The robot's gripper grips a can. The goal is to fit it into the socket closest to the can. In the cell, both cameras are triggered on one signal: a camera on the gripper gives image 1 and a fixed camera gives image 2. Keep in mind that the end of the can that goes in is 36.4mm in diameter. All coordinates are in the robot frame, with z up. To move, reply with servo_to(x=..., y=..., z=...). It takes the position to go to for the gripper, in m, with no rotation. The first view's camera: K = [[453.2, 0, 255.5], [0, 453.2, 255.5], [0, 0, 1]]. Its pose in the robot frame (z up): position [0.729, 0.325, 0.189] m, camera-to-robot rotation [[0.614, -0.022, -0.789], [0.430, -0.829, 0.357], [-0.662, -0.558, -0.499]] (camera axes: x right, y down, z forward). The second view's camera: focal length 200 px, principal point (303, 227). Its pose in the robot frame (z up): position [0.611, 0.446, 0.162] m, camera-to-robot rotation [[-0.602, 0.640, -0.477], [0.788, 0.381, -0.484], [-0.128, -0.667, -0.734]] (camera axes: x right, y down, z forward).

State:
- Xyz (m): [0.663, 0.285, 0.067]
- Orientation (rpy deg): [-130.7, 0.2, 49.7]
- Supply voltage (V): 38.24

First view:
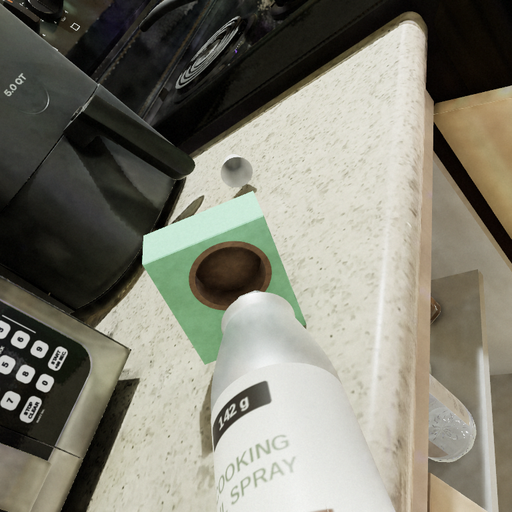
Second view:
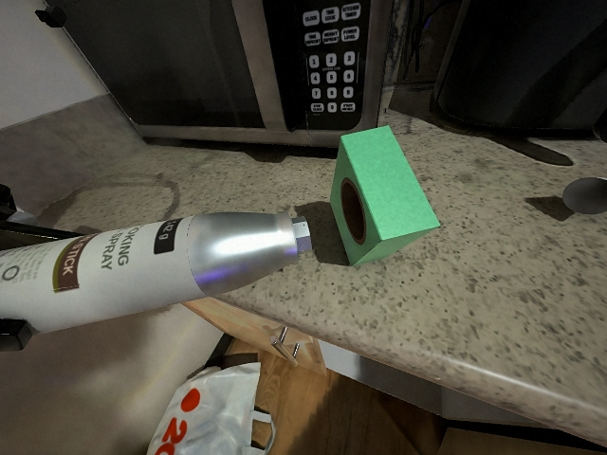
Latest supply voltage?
38.24 V

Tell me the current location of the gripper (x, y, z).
[0.663, 0.285, 0.067]
